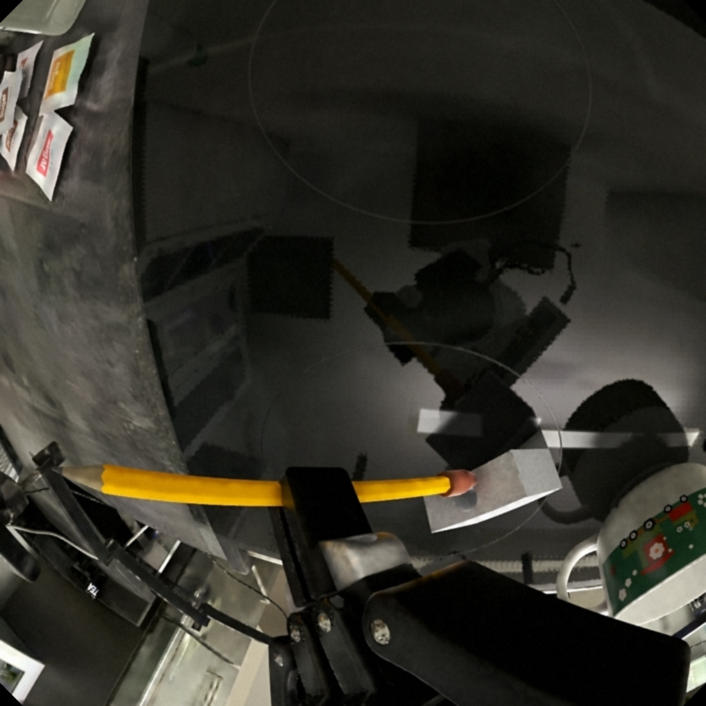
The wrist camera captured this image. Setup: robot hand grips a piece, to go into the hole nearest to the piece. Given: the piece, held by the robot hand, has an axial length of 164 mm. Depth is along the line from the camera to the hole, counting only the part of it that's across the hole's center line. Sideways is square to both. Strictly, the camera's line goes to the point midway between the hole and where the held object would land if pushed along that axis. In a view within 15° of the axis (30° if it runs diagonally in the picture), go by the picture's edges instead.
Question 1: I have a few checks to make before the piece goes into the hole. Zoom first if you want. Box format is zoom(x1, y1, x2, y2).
zoom(350, 390, 500, 540)
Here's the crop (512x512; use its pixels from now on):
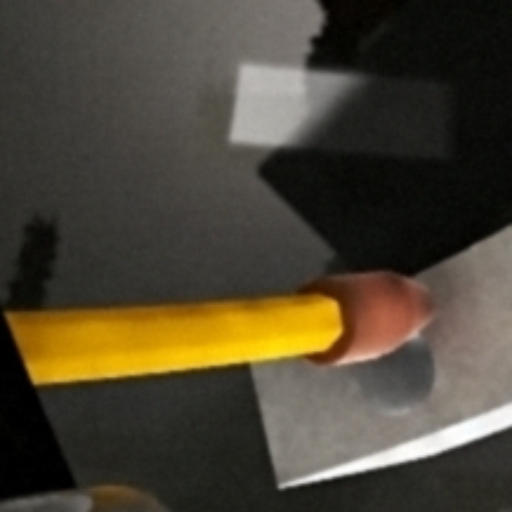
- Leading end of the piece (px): (414,309)
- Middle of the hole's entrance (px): (395,372)
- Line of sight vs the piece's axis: 33°
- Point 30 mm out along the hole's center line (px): (246,391)
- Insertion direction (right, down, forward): [0.85, 0.20, 0.48]
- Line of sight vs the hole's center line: 40°
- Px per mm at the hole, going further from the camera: 5.2
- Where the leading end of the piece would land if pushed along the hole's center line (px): (420,308)
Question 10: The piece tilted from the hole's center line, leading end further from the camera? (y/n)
Yes
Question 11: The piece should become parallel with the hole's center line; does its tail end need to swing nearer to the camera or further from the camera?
Further
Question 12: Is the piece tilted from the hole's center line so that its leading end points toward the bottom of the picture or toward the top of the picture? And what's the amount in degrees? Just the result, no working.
2° up
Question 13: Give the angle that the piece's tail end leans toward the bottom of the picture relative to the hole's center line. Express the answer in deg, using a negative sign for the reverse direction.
2
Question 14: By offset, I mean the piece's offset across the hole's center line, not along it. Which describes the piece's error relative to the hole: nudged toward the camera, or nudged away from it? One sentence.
It's nudged toward the camera.
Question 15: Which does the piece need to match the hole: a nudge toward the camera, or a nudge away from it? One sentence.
It needs a nudge away from the camera.
